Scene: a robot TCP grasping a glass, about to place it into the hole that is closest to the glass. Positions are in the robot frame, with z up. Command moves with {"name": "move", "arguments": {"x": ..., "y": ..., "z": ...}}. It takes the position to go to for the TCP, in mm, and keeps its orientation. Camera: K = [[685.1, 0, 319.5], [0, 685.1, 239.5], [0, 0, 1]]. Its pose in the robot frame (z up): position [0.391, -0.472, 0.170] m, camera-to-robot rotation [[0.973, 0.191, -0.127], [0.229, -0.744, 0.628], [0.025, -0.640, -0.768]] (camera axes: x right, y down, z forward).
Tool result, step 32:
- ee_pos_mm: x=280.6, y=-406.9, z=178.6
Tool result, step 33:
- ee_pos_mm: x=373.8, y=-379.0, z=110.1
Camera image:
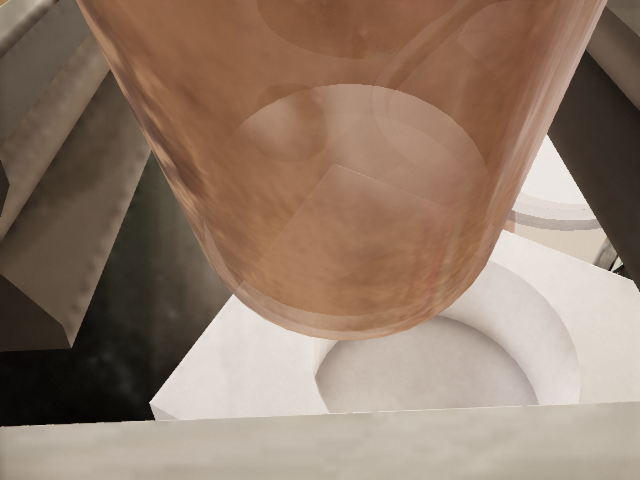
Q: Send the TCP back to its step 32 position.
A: {"name": "move", "arguments": {"x": 280.6, "y": -406.9, "z": 178.6}}
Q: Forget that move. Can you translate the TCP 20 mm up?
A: {"name": "move", "arguments": {"x": 373.8, "y": -379.0, "z": 130.1}}
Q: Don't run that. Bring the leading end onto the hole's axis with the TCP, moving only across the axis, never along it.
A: {"name": "move", "arguments": {"x": 397.0, "y": -380.2, "z": 110.1}}
